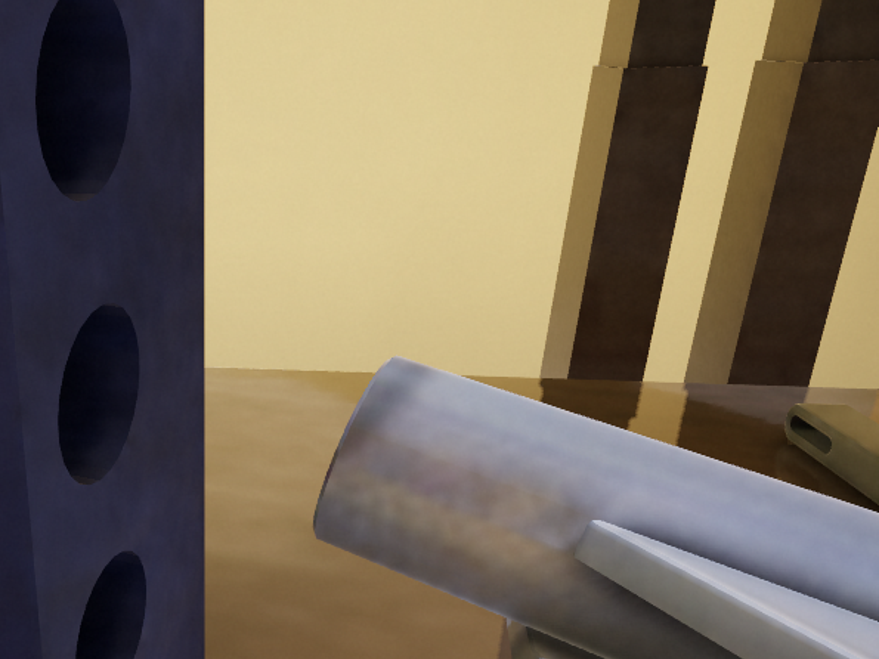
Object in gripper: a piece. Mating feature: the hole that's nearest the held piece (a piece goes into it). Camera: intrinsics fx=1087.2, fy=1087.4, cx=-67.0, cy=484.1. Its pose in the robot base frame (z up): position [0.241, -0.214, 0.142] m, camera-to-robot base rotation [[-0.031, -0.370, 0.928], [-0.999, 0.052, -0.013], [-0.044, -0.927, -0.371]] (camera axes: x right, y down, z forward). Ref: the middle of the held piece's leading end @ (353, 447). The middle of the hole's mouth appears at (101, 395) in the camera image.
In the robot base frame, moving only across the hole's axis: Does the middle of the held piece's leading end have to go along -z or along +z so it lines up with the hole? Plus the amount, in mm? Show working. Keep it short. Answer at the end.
Move toward the bottom of the picture ≈ -1.8 mm, along [-0.27, 0.20, -0.94]
Move to the far side ≈ -0.8 mm, along [0.76, -0.55, -0.33]
z: -1.8 × -0.94 + -0.8 × -0.33 = 2.0 mm
So: 2.0 mm +z
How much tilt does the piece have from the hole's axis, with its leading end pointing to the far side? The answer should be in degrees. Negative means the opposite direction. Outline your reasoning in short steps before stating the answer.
If it were straight, the piece would be seen about 78° from end-on
It's seen about 82° from end-on
Its rear end leans 82 - 78 = 4° to the far side, so its leading end points to the near side
So: -4
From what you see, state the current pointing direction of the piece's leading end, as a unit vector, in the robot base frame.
[0.59, 0.78, 0.22]
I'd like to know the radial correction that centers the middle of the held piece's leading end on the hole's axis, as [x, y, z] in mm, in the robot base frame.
[-0.1, 0.1, 2.0]
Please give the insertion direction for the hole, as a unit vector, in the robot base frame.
[0.59, 0.81, 0.00]
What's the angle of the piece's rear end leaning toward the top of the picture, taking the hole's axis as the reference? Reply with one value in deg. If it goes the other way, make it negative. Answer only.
-12
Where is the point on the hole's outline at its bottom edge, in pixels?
(86, 485)
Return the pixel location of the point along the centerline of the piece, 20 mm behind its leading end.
(533, 514)
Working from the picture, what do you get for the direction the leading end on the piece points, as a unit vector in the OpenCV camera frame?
[-0.81, -0.38, 0.45]
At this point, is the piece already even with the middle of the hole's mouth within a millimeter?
No
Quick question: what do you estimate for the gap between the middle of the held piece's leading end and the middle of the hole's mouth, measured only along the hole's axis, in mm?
32.4
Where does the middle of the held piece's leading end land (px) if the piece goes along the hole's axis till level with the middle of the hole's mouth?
(101, 409)
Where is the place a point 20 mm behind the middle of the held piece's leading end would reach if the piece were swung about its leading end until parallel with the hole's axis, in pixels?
(546, 476)
